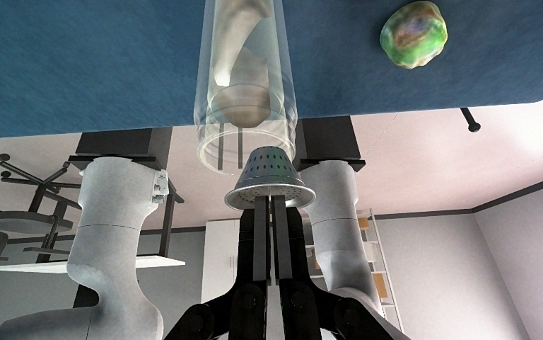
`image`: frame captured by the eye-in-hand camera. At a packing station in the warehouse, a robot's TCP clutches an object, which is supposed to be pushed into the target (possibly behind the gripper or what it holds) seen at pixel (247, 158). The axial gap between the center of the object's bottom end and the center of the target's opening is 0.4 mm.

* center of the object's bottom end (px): (268, 155)
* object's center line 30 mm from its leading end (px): (270, 207)
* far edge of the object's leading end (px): (267, 164)
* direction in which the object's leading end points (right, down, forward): [-0.05, -0.90, 0.44]
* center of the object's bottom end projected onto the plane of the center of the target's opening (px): (268, 154)
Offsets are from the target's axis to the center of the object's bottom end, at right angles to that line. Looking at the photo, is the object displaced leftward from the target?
No
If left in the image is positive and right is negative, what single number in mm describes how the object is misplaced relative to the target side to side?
-11.8 mm
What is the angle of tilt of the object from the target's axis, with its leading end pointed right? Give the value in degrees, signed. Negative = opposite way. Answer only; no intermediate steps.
1
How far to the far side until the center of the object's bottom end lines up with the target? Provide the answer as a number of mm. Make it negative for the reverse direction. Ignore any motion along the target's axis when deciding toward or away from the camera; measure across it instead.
3.0
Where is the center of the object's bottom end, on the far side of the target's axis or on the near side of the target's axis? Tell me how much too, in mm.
near side, 3.0 mm
